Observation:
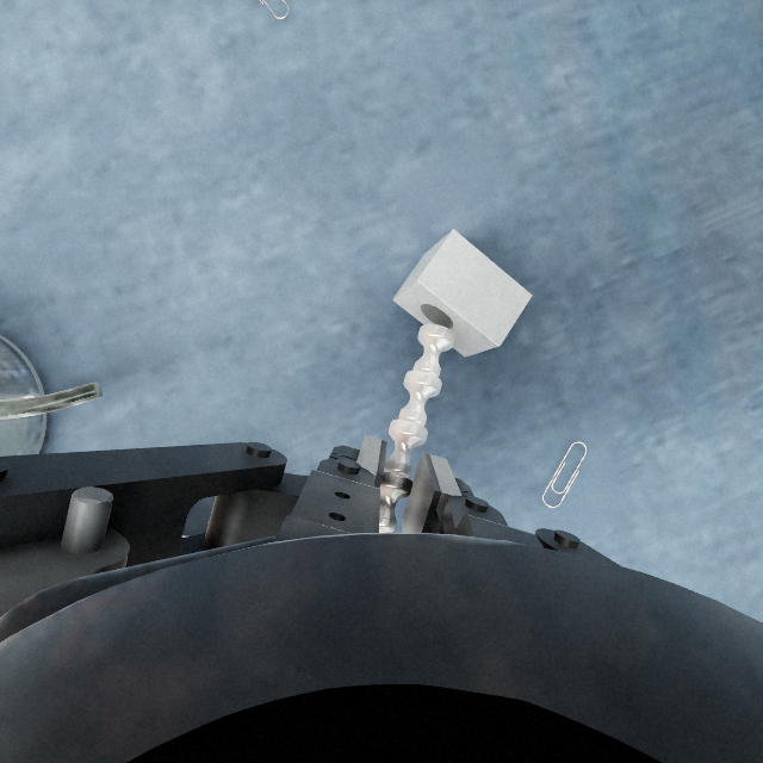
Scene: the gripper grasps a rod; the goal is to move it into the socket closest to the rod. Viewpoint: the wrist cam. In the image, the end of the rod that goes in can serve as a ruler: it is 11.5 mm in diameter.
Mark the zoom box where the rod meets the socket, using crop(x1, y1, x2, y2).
crop(330, 260, 520, 450)
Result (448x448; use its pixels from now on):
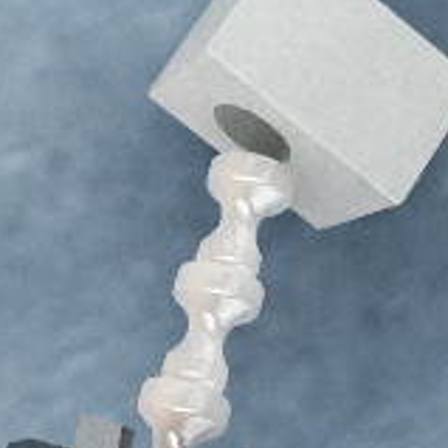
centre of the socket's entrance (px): (251, 133)
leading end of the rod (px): (255, 168)
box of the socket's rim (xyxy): [213, 103, 291, 162]
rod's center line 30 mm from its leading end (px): (194, 376)
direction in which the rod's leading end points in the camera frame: [0.29, -0.91, 0.29]
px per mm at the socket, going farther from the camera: 2.9
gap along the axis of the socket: 3 mm
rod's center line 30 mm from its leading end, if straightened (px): (133, 349)
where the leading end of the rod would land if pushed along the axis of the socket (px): (268, 148)
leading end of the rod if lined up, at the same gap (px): (238, 153)
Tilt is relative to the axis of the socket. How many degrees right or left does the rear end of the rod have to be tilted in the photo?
16° left.
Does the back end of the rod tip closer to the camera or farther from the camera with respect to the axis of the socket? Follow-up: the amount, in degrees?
closer, 3 deg
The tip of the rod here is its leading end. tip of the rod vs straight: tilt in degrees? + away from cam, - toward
+3°
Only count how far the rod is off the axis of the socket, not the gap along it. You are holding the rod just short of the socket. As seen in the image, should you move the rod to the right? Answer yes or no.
No
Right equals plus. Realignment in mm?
-3 mm
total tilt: 17 deg
